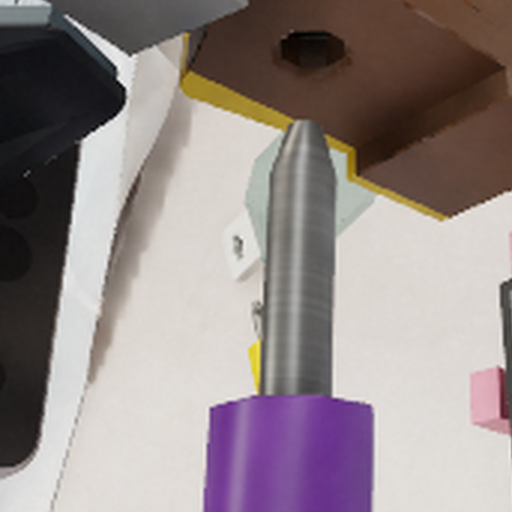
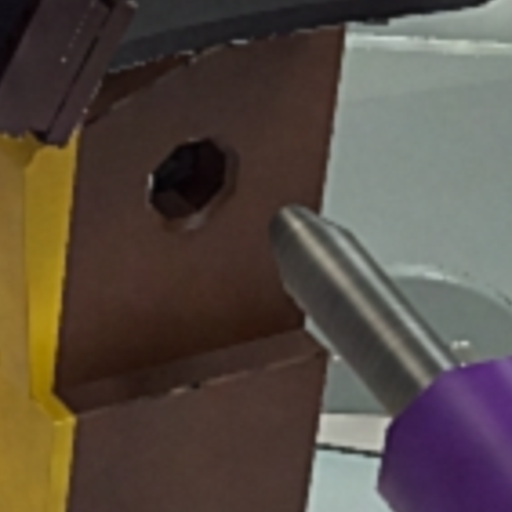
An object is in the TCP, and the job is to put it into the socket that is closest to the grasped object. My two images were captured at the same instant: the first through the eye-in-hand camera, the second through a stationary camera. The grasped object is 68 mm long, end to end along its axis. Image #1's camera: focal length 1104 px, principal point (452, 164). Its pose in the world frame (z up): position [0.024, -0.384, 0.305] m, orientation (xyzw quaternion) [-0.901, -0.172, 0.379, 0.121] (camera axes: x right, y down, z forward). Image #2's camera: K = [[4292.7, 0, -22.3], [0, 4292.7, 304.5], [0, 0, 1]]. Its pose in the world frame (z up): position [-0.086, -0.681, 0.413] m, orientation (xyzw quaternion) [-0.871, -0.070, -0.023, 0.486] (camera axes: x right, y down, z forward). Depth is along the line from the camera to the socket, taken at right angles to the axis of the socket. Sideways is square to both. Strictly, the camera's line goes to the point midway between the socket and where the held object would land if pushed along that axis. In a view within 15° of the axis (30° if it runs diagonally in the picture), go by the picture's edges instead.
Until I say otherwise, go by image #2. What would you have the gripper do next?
Tilt the object's tail end 6 degrees toward the top of the picture, pivoting on its leading end. Shift the object 3.0 mm toward the bottom of the picture. Then push it straight in.
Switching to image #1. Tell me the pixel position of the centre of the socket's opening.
(311, 54)
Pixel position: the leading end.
(305, 125)
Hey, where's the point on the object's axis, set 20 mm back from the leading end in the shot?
(298, 308)
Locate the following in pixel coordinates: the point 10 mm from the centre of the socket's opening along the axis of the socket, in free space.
(310, 130)
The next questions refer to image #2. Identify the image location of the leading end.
(286, 221)
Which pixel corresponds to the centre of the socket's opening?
(192, 183)
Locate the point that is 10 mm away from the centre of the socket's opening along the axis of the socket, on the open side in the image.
(255, 243)
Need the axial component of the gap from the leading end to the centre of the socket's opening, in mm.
11.2 mm
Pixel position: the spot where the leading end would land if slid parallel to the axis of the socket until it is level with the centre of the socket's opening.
(214, 155)
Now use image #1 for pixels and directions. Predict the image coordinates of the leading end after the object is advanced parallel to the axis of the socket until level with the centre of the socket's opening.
(306, 38)
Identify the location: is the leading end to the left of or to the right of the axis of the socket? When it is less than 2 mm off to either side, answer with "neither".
neither
